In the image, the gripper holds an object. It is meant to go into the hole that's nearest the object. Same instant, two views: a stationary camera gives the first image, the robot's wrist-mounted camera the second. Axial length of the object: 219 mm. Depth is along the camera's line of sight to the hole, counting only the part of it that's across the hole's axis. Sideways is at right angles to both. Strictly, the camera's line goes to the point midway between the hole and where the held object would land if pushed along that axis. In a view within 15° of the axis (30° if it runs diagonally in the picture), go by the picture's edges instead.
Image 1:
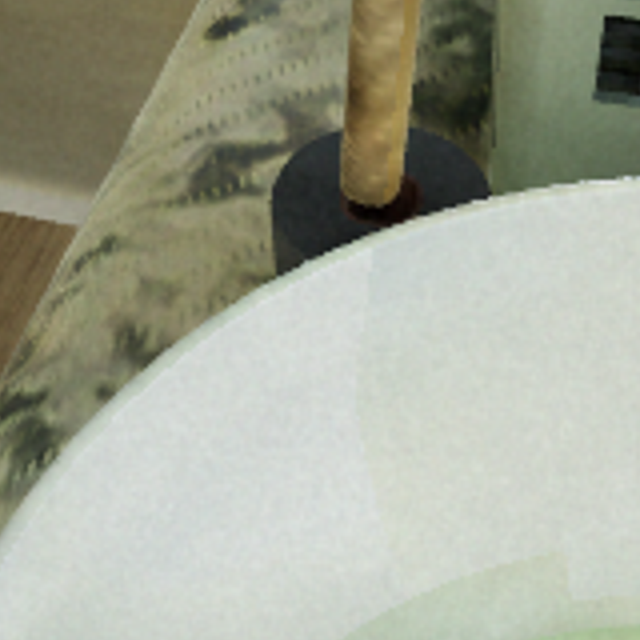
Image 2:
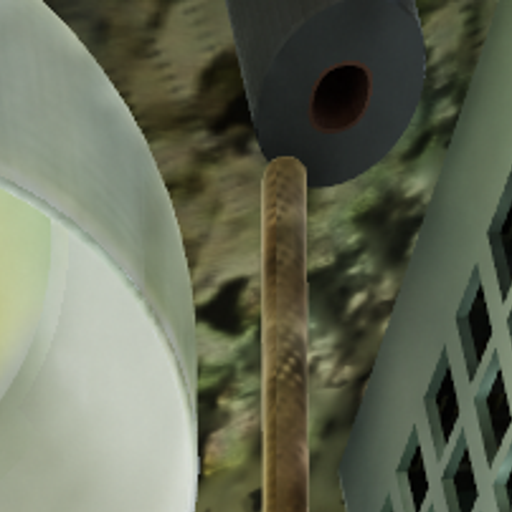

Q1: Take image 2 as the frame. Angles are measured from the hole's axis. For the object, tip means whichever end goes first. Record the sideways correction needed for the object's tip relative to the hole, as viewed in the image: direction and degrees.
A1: Left, 11.2°
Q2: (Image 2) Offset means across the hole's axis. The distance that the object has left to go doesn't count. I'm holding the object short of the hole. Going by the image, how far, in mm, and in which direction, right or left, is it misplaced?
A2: 8.2 mm, left
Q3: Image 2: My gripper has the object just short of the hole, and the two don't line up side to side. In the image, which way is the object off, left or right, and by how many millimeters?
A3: Left, 8.2 mm
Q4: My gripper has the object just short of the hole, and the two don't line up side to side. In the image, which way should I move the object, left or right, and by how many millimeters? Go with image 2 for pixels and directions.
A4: Right, 8.2 mm
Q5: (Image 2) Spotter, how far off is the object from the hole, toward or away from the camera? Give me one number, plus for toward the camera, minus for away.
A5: +3.7 mm
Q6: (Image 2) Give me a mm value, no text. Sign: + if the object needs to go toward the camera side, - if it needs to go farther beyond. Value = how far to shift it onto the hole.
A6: -3.7
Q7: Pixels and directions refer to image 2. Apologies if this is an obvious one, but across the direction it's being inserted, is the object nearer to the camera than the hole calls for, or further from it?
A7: nearer
